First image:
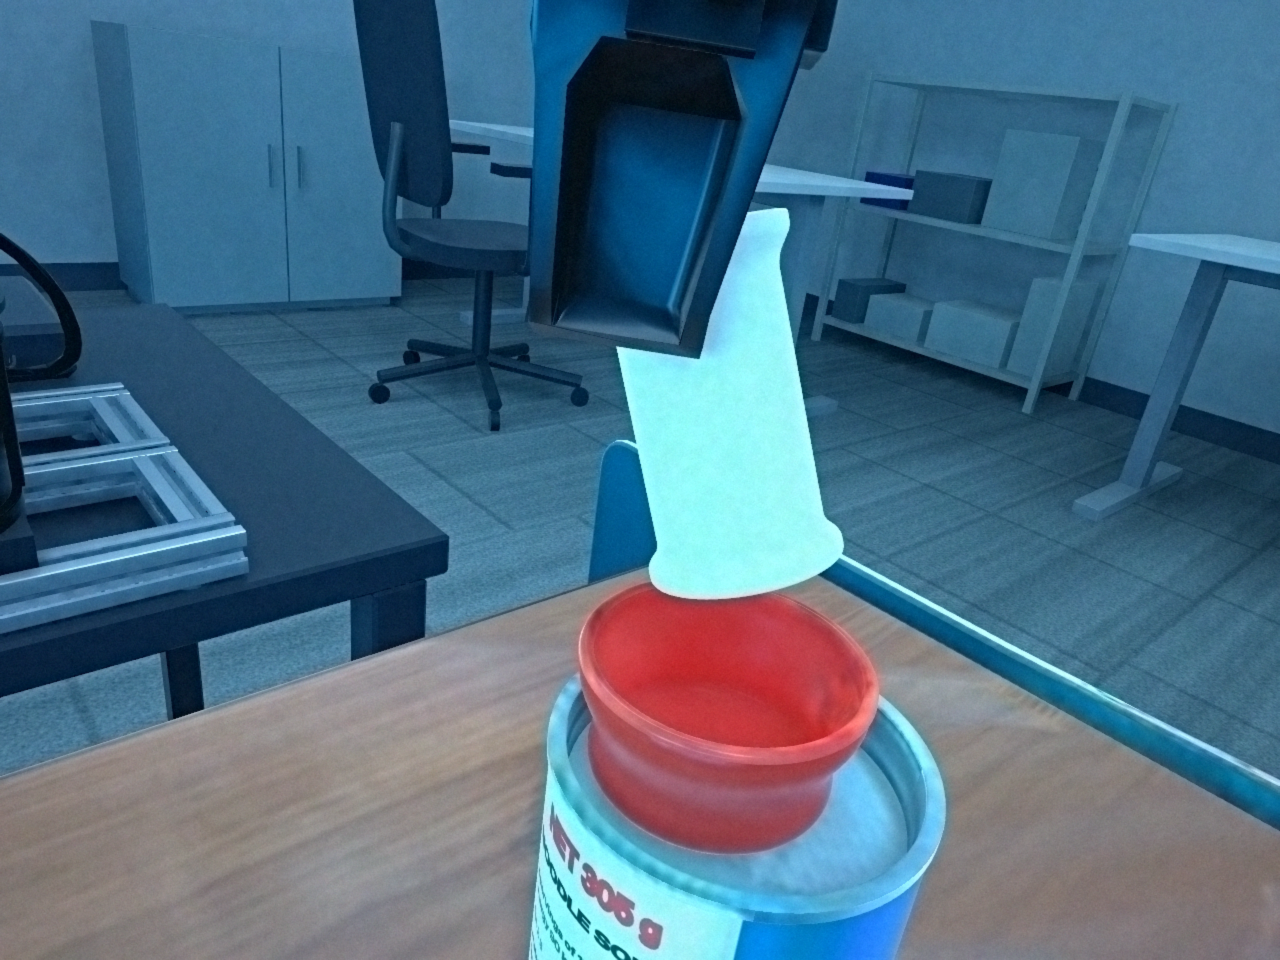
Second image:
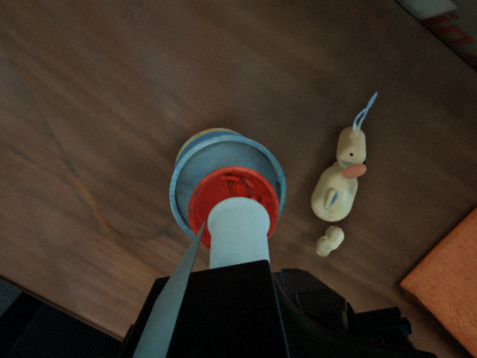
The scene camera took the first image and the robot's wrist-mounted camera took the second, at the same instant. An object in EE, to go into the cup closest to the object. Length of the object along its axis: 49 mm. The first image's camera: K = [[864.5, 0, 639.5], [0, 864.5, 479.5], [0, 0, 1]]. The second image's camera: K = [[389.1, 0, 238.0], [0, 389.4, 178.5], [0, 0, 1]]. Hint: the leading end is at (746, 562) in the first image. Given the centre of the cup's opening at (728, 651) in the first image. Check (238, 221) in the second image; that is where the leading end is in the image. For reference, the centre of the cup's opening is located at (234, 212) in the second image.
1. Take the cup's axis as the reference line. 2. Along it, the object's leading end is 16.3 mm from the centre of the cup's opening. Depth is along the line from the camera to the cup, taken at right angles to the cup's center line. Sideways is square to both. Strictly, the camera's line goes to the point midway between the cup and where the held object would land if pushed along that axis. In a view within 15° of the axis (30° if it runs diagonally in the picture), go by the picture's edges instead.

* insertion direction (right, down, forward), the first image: [-0.12, 0.91, 0.40]
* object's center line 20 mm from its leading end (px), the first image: (721, 434)
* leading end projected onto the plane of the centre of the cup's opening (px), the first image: (728, 651)
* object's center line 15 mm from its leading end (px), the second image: (239, 243)
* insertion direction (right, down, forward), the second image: [-0.13, -0.19, 0.97]
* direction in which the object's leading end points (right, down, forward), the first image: [0.21, 0.96, 0.21]
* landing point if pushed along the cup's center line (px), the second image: (234, 212)

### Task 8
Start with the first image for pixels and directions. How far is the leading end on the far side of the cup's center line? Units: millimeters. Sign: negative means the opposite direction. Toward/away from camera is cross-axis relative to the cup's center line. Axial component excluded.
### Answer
0.1
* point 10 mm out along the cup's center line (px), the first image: (739, 597)

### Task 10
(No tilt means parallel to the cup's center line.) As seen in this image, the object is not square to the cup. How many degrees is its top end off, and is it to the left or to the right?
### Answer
21 degrees, to the left

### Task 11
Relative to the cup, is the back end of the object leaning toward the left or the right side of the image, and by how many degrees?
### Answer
Toward the left side, 21 degrees

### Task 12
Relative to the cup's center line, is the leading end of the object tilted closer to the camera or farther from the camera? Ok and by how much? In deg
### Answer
7° closer

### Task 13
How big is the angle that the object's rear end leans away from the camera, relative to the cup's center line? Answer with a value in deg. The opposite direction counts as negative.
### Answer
7
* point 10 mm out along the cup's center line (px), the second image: (237, 218)

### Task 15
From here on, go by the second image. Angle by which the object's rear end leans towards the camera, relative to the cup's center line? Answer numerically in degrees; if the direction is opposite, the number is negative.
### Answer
-17

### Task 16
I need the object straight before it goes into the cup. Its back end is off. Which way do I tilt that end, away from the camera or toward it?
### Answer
Toward the camera.
